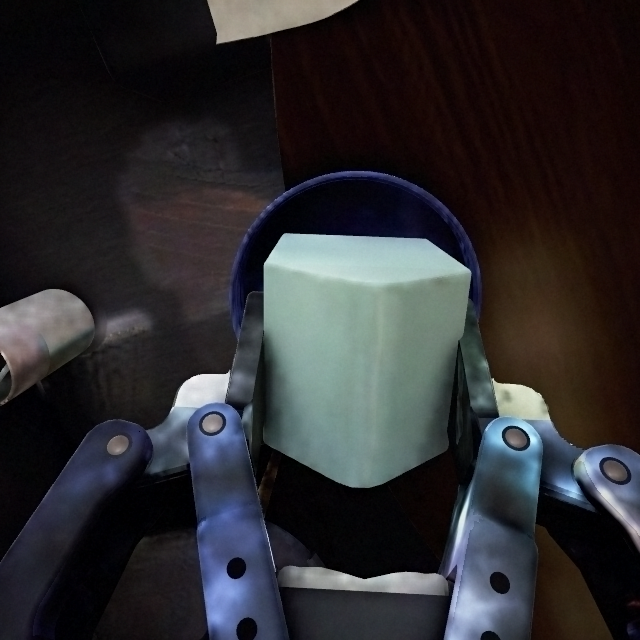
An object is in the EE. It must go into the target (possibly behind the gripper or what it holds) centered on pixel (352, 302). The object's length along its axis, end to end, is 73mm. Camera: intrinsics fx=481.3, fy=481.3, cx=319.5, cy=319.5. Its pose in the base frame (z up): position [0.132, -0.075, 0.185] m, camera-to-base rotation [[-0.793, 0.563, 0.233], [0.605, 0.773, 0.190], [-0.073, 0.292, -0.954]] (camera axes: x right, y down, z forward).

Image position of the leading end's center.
(350, 304)

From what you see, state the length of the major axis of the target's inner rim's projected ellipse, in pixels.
244

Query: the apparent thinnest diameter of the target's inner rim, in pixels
236

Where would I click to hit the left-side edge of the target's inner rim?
(231, 300)

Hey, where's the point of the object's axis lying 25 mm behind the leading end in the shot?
(354, 326)

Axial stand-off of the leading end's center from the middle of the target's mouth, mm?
Hard to tell from nearly end-on: probably 0 to 10 mm. A side view would help.

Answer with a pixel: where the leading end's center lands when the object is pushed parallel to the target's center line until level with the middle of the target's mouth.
(350, 303)

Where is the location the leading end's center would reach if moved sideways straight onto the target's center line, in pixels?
(352, 304)

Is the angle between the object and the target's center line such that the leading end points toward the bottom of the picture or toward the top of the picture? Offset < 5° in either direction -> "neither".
neither

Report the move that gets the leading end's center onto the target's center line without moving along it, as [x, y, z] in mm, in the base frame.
[-0.6, 0.2, 0.0]

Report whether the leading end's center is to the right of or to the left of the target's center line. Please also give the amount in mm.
0.6 mm left

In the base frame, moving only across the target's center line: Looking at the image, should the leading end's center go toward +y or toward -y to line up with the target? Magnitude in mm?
0.2 mm +y

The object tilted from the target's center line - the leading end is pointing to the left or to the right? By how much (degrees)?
3.1° left

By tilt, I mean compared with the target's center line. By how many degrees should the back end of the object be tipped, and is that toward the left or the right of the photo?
3.1°, toward the left.

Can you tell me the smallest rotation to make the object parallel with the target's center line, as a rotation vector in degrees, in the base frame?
[2, 2, 0]
